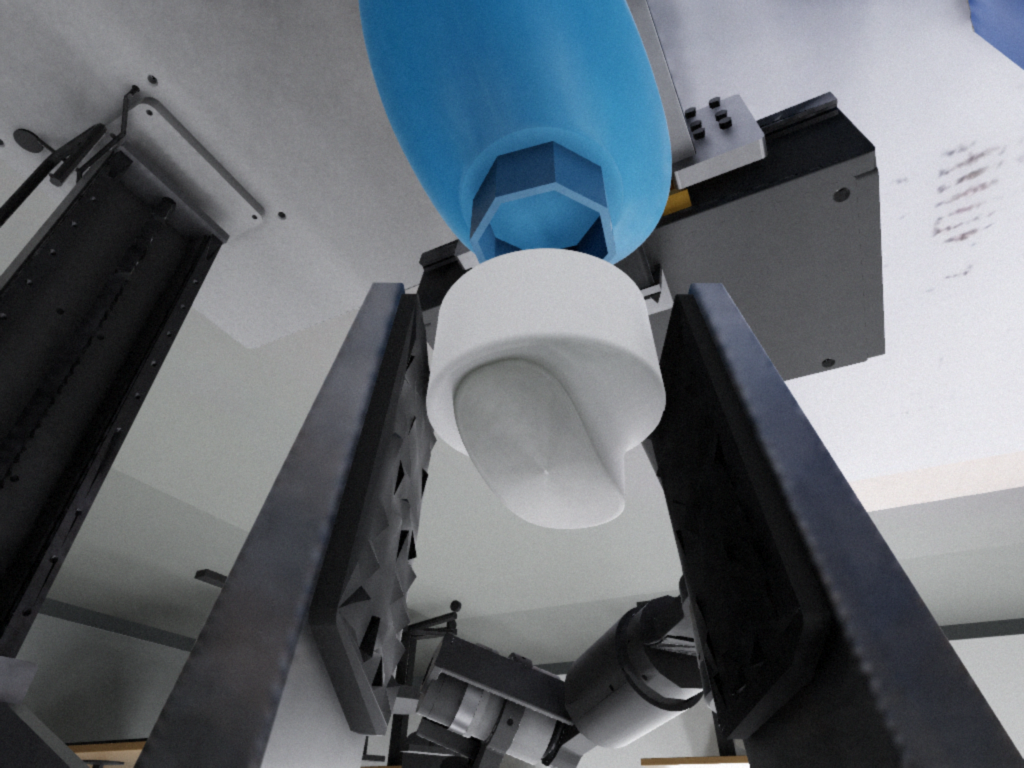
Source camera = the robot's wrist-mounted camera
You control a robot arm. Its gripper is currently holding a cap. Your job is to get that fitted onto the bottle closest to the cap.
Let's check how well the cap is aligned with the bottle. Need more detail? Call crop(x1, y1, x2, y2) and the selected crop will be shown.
crop(330, 40, 850, 560)
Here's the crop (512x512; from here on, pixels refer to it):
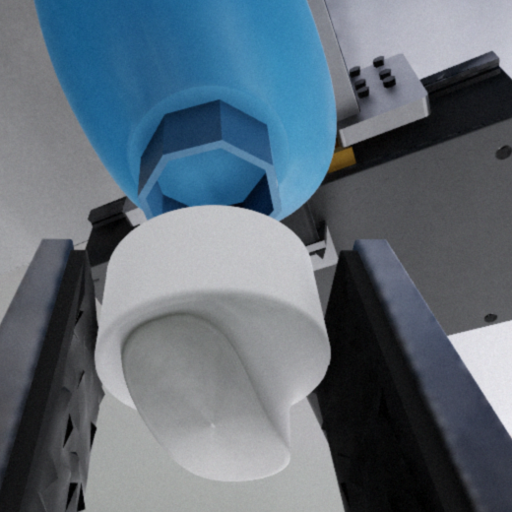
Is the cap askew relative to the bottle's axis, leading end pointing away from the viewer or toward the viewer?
toward
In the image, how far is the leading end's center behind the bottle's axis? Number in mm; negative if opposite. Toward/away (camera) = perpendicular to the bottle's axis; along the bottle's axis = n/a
-3
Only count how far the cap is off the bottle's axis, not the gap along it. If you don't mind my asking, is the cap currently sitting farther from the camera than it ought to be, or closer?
closer
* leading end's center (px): [208, 284]
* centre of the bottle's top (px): [210, 204]
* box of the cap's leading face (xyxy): [106, 205, 312, 343]
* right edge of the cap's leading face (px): [311, 280]
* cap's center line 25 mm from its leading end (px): [213, 431]
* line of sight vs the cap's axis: 49°
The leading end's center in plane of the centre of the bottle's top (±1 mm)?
no
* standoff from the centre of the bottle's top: 23 mm
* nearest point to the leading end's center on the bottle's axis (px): [213, 297]
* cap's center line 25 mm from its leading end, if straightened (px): [213, 428]
